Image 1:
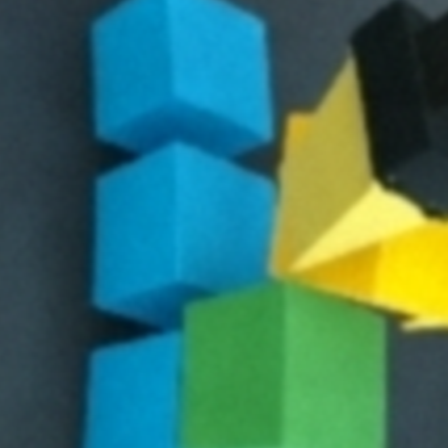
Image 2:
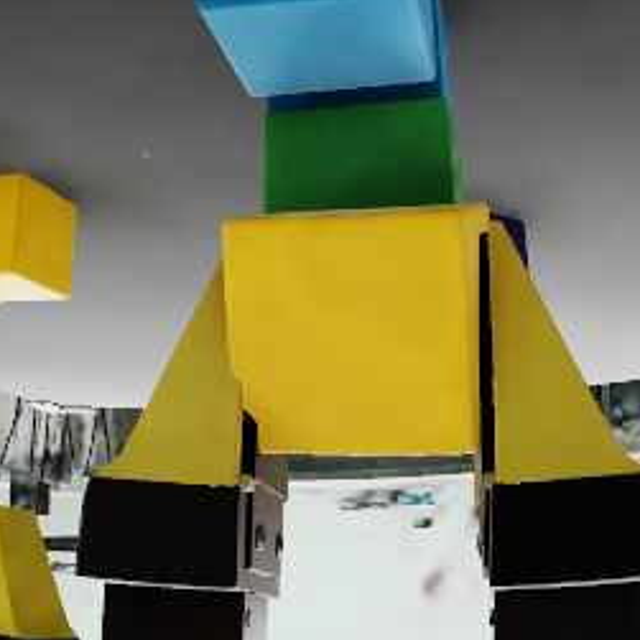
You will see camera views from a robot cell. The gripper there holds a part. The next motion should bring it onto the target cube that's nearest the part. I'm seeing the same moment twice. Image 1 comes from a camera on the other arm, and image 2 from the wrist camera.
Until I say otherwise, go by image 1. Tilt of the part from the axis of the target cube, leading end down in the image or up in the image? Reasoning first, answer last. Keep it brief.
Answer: Leading end at [331, 210]
20 mm back along its center line: [403, 222]
If it were straight, that would be at [407, 186]
The difference has a component of 32.8 px down in the image
At about 5.84 px/mm, that's 32.8 / 5.84 = 5.6 mm
Its back end leans asin(5.6 / 20) = 16° that way, so its leading end points up in the image
Final answer: Up
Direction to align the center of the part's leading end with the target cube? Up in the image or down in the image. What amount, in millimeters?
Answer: 2.8 mm up
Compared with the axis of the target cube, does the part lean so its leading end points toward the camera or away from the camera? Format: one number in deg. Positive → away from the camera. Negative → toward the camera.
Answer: 11
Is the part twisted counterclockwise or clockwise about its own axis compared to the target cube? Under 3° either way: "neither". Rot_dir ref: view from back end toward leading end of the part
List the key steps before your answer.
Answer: Across its leading end, its midline runs from [319, 288] to [340, 133]
Matched to the target cube, that would run from [315, 287] to [344, 134]
So it's rolled about 5° counterclockwise
Final answer: Counterclockwise
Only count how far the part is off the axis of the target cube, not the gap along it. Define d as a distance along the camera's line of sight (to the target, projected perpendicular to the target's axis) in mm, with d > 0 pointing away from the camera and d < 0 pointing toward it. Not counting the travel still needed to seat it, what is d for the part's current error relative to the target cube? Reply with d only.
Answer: 4.2
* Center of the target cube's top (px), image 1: [231, 228]
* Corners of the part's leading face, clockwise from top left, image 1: [286, 113], [389, 152], [368, 302], [265, 274]
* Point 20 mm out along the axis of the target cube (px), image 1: [297, 206]
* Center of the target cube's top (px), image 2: [324, 48]
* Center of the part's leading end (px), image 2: [364, 210]
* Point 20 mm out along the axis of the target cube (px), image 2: [326, 179]
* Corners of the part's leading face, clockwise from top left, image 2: [218, 218], [289, 211], [488, 201], [462, 208]
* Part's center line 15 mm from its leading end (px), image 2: [371, 321]
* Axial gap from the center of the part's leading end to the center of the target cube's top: 24.8 mm
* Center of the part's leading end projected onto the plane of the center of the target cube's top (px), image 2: [359, 46]
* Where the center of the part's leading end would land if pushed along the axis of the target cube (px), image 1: [247, 238]
